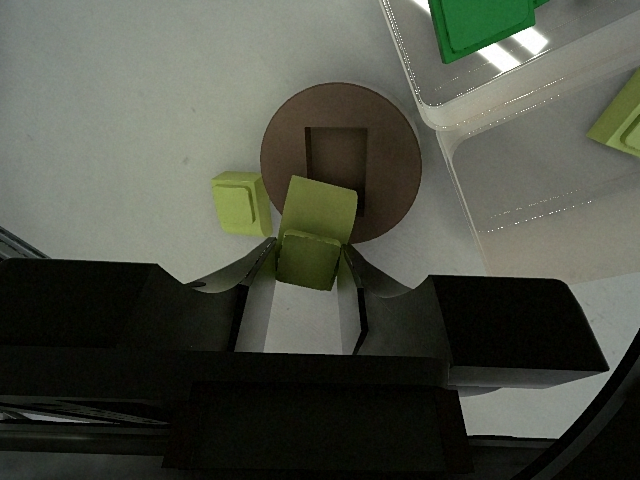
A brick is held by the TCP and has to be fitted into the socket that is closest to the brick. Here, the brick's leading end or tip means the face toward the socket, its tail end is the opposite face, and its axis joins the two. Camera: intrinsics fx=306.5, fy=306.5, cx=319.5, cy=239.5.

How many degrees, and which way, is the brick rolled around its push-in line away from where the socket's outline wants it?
16° clockwise.

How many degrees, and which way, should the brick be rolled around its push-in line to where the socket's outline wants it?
16° counterclockwise.

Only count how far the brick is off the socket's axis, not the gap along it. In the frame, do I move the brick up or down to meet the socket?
up

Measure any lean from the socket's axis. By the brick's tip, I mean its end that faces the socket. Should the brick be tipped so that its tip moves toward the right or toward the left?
Its tip should move toward the right.

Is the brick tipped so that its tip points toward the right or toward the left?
Its tip points toward the left.

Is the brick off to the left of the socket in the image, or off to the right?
It's off to the left.

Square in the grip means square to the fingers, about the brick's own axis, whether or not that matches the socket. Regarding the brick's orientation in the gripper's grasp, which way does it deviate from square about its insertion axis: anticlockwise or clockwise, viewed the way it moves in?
Clockwise

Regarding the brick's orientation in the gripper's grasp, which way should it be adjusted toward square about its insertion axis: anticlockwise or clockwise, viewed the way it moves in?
Anticlockwise

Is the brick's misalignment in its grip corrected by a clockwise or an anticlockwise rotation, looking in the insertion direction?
Anticlockwise

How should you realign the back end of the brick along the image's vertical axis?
Tilt it down
